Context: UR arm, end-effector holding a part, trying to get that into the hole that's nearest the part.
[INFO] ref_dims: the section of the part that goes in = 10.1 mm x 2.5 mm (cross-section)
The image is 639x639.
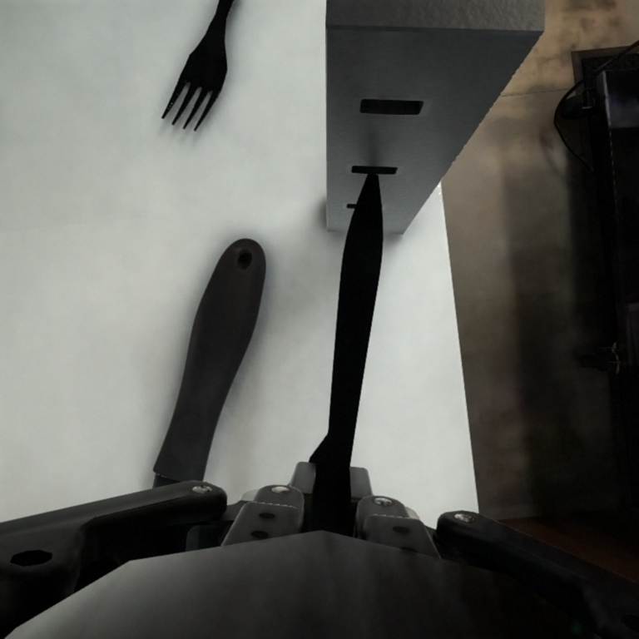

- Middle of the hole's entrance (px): [374, 170]
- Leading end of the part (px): [372, 174]
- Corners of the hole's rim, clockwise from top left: [352, 165], [398, 167], [395, 174], [350, 173]
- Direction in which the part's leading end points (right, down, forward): [0.12, -0.99, 0.05]
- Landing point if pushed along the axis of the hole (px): [372, 170]
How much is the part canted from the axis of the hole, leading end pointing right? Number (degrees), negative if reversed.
4
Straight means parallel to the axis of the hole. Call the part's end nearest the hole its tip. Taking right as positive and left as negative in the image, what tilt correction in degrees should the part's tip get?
-4°
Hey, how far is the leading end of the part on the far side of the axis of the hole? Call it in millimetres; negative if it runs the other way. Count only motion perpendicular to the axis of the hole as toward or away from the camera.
0.6
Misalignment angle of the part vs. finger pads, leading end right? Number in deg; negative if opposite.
1
